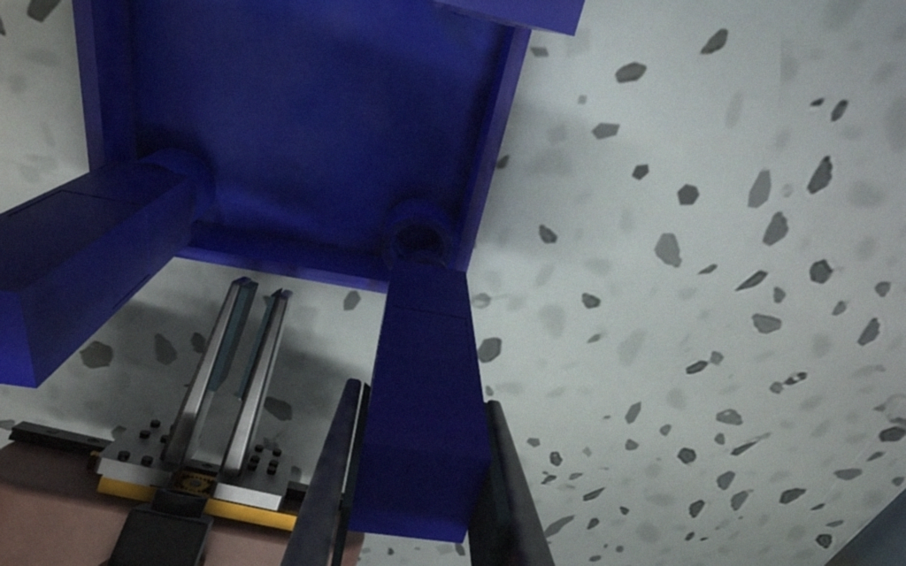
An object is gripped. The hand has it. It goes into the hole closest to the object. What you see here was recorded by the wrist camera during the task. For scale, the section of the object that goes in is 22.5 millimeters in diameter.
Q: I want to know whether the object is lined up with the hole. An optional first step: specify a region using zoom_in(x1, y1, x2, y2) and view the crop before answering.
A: zoom_in(300, 190, 530, 420)
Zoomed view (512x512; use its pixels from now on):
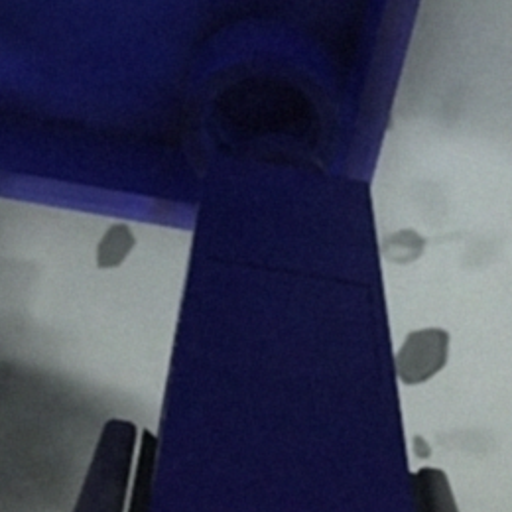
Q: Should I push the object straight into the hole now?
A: No. Shift the object 3.2 mm left and 8.8 mm toward the camera. Then push it straight in.
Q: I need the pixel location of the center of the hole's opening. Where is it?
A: (260, 134)
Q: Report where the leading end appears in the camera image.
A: (274, 178)
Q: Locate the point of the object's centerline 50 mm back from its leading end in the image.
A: (270, 307)
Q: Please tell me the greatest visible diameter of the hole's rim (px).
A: 124 px
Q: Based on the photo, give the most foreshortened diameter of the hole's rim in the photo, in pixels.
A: 111 px
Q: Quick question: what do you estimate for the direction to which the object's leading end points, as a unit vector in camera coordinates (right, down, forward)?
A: [-0.04, -0.46, 0.89]
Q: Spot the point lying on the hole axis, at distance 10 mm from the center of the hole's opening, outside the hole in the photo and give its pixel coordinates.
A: (259, 155)
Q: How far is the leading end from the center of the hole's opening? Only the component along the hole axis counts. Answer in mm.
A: 2.3 mm
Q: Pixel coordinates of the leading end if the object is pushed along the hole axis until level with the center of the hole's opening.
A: (274, 173)
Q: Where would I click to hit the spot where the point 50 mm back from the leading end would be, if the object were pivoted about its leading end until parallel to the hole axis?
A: (272, 311)
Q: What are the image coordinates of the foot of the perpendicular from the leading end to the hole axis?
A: (260, 138)
